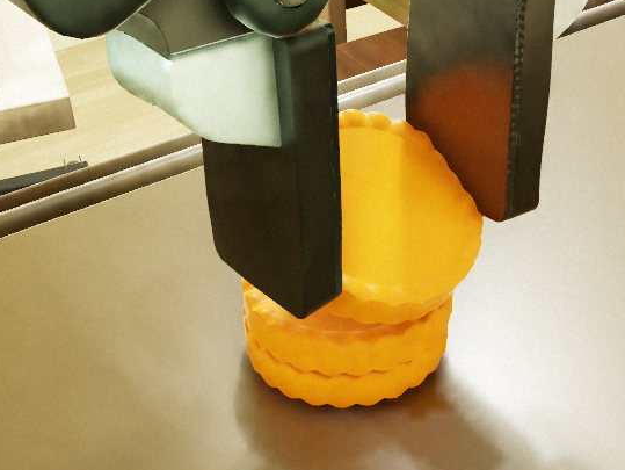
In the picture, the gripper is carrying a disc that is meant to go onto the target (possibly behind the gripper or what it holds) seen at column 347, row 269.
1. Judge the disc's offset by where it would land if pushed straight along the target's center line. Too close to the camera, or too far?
Too close.
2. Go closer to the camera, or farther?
Farther.
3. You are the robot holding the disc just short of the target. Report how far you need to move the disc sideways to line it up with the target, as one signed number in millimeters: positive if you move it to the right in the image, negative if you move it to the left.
-3 mm
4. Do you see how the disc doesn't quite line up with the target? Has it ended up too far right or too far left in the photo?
It's ended up too far right.
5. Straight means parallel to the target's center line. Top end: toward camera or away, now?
toward
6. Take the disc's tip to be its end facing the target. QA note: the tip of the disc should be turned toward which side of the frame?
Right
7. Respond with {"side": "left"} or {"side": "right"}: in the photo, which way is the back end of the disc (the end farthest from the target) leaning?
{"side": "right"}
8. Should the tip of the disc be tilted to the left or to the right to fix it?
The tip should be tilted to the right.
